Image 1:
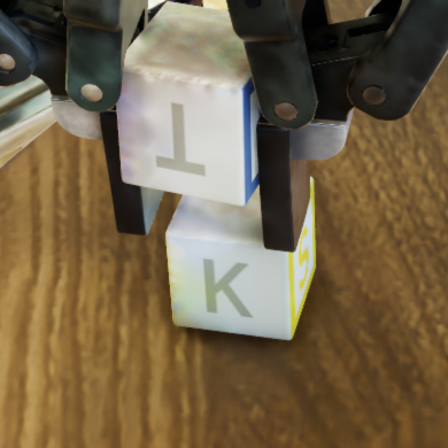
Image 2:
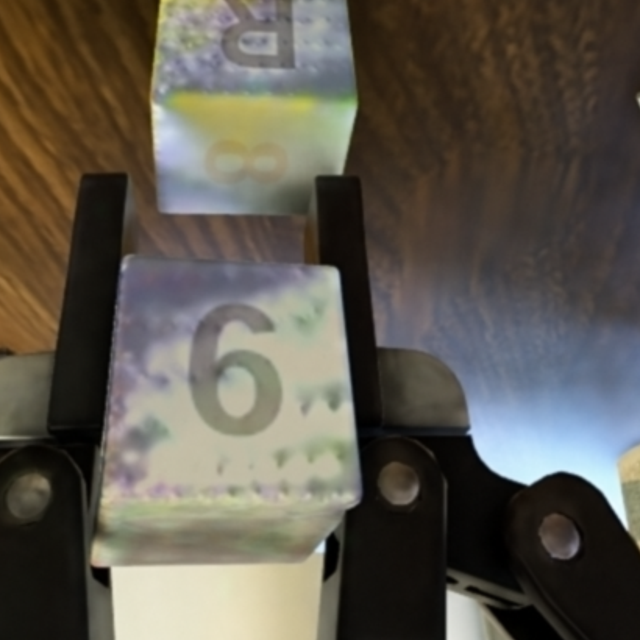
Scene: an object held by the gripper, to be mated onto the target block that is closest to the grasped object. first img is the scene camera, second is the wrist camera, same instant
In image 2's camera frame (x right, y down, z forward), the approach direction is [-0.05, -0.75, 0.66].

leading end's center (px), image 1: (207, 160)
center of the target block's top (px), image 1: (240, 203)
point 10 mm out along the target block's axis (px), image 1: (239, 168)
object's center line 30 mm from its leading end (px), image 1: (202, 45)
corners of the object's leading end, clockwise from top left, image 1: (172, 114), (291, 136), (244, 210), (120, 184)
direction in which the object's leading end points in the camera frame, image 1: [0.04, 0.80, 0.60]
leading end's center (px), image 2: (217, 308)
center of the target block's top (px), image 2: (251, 163)
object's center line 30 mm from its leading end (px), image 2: (216, 532)
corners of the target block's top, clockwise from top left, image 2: (148, 97), (360, 102), (335, 218), (156, 216)
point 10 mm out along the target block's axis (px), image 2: (251, 218)
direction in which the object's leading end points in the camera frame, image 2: [-0.06, -0.75, 0.66]
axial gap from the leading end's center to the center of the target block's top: 18.9 mm
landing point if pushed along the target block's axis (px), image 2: (220, 202)
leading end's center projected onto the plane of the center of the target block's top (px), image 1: (211, 227)
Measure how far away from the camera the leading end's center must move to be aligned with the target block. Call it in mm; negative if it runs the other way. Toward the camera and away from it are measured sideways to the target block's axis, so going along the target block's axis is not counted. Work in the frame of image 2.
-10.4
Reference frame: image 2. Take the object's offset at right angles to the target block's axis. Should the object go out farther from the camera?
No
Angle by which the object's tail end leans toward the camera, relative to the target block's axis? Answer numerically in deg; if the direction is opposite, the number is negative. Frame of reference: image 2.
0
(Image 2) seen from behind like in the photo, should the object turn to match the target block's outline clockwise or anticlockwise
anticlockwise
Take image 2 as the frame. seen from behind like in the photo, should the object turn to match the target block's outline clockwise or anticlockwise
anticlockwise
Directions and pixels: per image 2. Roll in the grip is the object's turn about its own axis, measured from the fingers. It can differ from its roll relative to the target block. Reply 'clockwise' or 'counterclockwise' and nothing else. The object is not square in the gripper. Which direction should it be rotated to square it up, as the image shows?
counterclockwise
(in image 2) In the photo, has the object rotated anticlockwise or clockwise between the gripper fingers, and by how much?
It has rotated 9° clockwise between the fingers.
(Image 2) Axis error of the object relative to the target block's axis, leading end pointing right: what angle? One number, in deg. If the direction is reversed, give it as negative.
-1
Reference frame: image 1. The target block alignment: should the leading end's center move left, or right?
right
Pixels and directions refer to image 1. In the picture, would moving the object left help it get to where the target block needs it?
No
